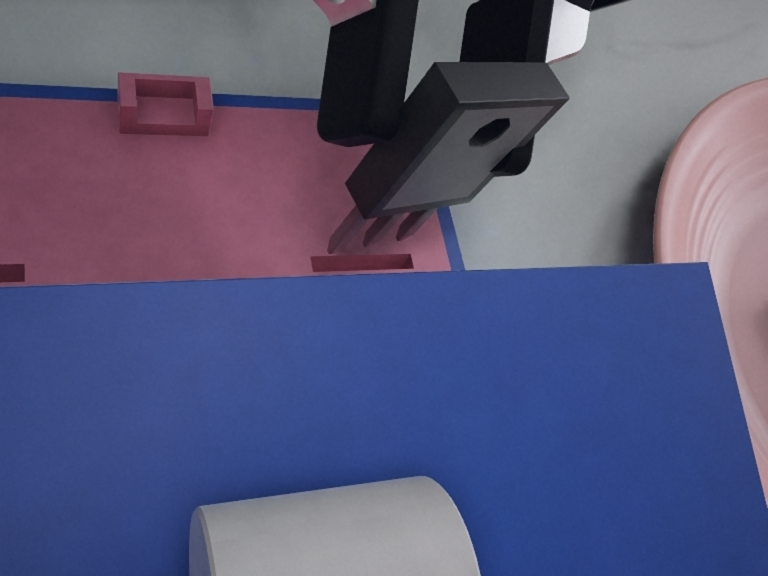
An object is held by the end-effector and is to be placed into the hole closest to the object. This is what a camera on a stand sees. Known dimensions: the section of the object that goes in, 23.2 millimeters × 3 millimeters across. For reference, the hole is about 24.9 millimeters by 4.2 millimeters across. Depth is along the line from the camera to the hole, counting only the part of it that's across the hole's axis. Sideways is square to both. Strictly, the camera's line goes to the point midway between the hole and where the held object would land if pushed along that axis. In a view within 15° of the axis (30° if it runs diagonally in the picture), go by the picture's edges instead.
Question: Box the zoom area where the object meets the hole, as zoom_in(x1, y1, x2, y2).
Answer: zoom_in(200, 0, 550, 350)
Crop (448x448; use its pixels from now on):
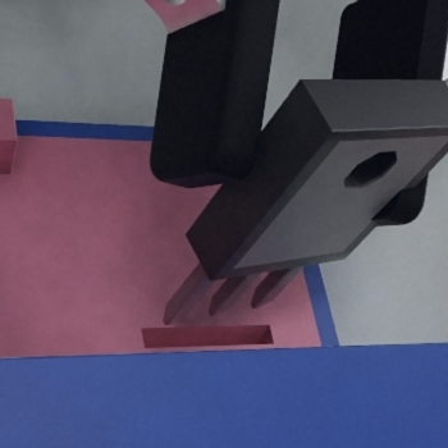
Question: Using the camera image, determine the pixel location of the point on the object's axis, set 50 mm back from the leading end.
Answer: (375, 122)
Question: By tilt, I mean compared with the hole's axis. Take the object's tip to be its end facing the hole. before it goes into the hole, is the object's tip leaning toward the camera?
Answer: yes
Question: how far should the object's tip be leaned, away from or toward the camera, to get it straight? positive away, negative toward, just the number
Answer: +11°
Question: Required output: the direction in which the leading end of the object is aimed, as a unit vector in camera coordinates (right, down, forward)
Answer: [-0.48, 0.50, 0.72]
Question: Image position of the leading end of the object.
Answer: (211, 314)
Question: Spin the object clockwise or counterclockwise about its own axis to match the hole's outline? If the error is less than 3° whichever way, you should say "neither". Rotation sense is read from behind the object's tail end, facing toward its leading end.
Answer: Clockwise
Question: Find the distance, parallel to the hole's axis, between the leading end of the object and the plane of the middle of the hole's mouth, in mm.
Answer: 5.4 mm
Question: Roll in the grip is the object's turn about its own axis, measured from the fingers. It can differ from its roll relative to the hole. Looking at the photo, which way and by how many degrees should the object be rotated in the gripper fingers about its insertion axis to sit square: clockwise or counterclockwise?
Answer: clockwise, 18°
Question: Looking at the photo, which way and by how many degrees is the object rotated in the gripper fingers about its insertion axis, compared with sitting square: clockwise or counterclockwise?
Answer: counterclockwise, 18°
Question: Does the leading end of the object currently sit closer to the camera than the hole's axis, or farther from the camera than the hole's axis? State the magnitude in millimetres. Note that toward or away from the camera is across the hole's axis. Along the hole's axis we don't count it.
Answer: Farther, 0.8 mm
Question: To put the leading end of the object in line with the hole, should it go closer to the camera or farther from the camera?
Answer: Closer
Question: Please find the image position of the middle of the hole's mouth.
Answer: (209, 336)
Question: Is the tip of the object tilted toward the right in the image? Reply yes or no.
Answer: no
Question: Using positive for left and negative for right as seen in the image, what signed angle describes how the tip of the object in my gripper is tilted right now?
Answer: 7°
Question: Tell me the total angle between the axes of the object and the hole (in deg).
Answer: 13°
